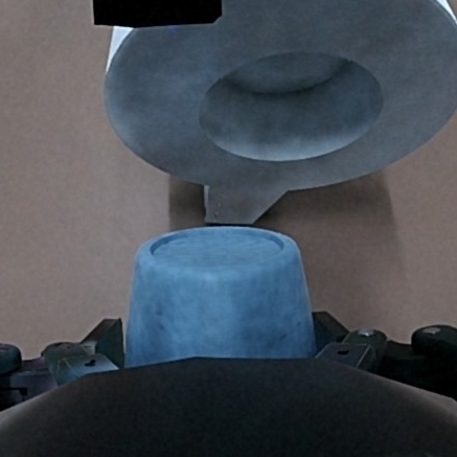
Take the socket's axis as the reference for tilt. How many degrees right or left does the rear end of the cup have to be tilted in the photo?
2.9° right.
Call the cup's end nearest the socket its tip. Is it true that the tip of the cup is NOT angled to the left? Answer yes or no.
yes
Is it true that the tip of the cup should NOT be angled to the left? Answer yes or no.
no
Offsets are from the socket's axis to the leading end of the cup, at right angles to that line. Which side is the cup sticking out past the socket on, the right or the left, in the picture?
left
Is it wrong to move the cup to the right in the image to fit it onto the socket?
No
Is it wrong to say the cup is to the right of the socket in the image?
Yes
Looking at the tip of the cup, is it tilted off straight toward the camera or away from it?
Toward
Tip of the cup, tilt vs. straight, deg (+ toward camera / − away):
33.5°
